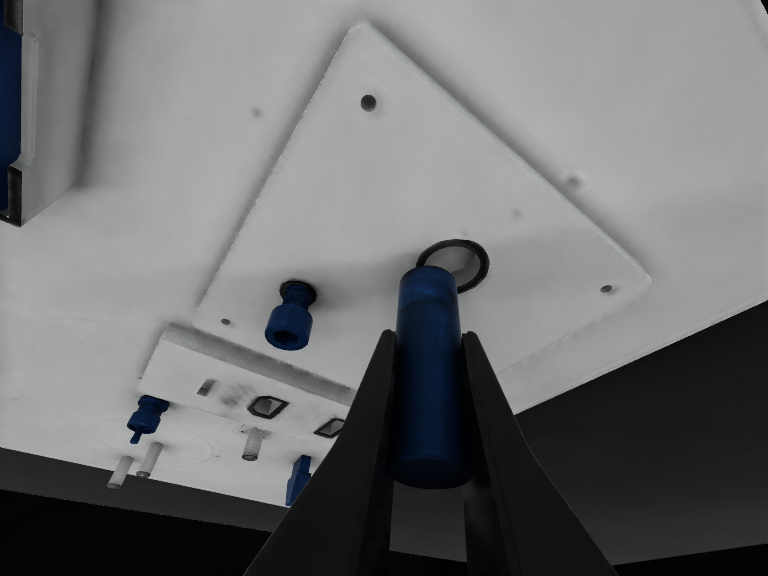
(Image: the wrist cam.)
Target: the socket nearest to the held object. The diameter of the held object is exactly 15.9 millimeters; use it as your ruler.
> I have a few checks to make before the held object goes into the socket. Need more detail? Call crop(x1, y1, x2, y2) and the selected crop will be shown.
crop(260, 230, 600, 570)
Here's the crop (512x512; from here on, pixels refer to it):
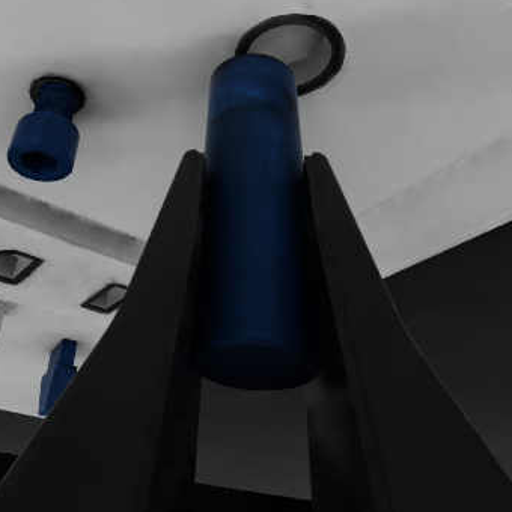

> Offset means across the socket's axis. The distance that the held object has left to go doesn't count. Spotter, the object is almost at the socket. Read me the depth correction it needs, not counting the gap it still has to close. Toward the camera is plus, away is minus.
-2.7 mm

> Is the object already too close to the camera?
Yes

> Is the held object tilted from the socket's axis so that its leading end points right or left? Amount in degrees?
3° right
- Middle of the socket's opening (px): (288, 58)
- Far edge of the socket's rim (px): (291, 89)
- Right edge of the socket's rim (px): (332, 52)
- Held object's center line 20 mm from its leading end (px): (253, 170)
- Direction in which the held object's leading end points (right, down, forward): [0.08, -0.69, 0.72]

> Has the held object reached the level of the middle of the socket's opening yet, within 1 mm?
No
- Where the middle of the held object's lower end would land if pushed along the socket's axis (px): (249, 53)
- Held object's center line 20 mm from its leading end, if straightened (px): (260, 171)
